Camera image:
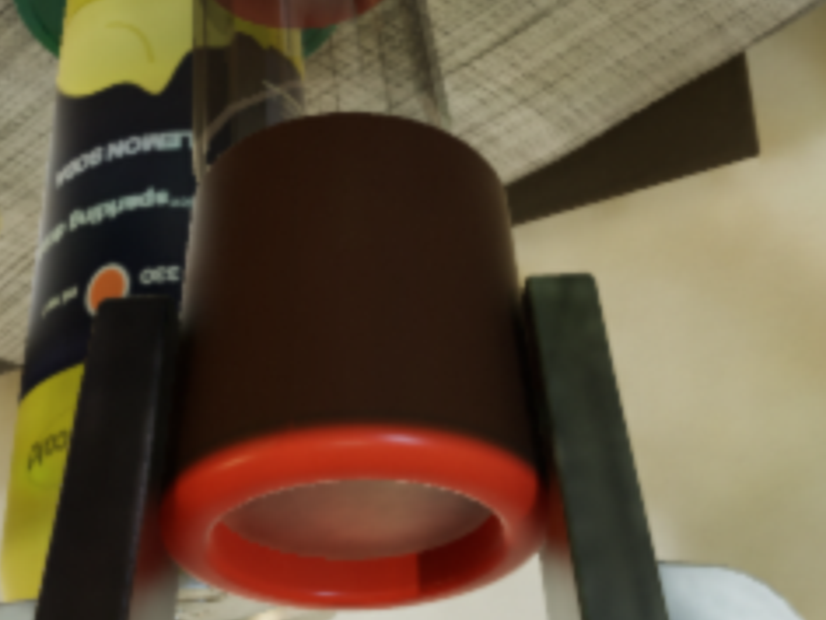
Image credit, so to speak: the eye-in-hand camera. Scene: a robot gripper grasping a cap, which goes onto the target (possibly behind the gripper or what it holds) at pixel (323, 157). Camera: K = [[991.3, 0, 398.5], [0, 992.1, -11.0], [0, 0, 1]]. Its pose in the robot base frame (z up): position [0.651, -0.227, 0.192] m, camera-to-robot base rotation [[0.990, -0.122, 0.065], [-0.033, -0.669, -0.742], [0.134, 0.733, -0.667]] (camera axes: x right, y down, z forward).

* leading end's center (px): (351, 216)
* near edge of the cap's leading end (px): (343, 109)
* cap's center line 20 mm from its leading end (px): (351, 370)
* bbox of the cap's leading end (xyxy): [194, 109, 506, 304]
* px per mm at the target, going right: 7.9
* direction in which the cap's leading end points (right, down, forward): [-0.03, -0.65, 0.76]
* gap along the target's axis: 7.8 mm
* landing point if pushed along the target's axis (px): (345, 162)
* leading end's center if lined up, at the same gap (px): (328, 211)

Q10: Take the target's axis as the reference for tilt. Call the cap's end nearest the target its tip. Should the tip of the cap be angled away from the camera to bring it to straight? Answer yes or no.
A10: no

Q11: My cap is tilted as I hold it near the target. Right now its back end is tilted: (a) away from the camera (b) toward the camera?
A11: b

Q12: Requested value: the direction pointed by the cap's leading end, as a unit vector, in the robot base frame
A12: [0.10, -0.12, -0.99]

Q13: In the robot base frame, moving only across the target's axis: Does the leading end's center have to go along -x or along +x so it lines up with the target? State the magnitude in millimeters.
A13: 2.6 mm -x

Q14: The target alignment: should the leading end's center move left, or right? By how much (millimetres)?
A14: 2.7 mm left

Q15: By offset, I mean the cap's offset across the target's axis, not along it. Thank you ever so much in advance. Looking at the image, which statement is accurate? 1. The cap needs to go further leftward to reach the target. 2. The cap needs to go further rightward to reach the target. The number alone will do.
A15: 1

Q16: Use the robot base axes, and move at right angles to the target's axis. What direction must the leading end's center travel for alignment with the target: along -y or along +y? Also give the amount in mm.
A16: 2.0 mm +y

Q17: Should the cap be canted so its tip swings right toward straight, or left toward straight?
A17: Left

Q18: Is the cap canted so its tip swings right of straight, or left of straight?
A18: Right

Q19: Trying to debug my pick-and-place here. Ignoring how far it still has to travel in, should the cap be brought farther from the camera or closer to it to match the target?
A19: Closer

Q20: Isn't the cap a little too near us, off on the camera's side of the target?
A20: No
